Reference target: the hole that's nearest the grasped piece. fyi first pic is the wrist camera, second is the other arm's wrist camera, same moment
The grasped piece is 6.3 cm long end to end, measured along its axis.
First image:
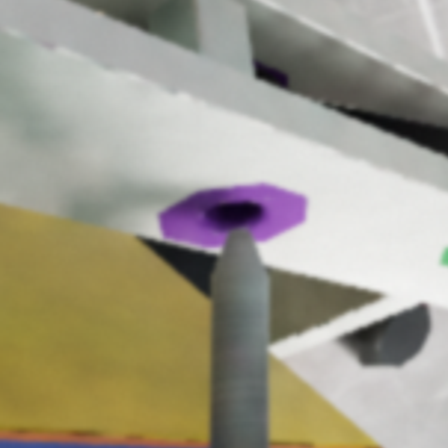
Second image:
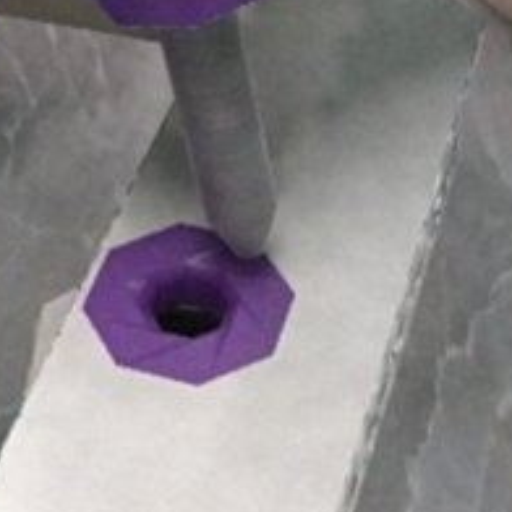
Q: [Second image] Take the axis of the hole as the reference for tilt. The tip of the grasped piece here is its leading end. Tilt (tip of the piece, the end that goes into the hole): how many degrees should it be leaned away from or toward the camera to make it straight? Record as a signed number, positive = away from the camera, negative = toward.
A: 2.2°
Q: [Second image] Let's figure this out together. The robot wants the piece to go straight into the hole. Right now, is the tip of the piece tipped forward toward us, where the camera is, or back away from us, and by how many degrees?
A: Forward toward us, 2.2 degrees.
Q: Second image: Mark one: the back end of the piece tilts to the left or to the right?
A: left
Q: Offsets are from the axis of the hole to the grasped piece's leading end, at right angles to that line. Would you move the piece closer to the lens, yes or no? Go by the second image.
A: Yes
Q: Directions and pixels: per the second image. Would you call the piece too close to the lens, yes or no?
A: No
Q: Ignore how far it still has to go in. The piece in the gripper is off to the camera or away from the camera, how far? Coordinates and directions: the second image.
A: Away from the camera, 2 mm.
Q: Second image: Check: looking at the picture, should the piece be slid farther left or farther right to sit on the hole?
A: Farther left
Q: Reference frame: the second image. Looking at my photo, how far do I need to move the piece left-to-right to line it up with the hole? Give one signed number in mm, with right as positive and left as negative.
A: -5 mm
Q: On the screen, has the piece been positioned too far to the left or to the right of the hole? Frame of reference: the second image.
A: It has been positioned too far to the right.
